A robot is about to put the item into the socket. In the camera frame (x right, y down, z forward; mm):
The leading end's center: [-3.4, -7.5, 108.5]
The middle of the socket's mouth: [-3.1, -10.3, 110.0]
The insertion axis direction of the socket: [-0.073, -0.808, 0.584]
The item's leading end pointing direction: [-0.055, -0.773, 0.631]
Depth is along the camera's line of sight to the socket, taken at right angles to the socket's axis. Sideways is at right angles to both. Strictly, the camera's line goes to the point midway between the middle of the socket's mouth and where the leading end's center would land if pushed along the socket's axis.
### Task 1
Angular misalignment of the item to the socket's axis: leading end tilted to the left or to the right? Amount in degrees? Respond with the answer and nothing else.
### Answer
Right, 1 deg
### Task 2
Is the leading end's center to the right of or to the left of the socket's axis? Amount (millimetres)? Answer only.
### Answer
Left, 1 mm
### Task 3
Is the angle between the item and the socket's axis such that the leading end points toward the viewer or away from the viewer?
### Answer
Away
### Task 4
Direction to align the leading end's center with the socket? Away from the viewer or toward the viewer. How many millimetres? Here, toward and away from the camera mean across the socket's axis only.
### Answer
0 mm
